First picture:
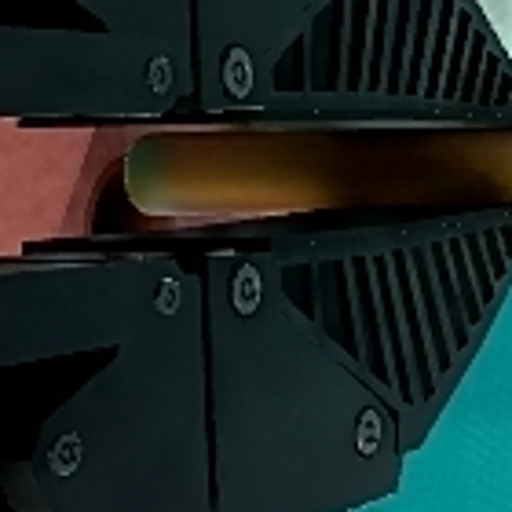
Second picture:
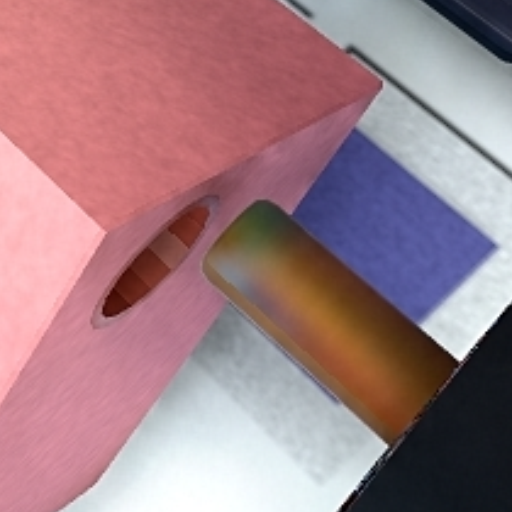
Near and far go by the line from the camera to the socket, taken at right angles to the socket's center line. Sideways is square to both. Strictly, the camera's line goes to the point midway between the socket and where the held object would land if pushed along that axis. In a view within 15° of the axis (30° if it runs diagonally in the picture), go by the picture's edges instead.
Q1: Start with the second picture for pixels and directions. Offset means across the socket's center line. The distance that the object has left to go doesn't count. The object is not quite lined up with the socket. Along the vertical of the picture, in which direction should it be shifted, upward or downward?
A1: Downward
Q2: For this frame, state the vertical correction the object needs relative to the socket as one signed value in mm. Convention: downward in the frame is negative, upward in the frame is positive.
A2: -8 mm
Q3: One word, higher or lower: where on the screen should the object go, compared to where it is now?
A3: lower
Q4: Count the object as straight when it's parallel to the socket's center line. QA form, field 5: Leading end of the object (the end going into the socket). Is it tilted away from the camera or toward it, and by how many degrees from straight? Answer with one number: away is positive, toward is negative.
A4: -8°
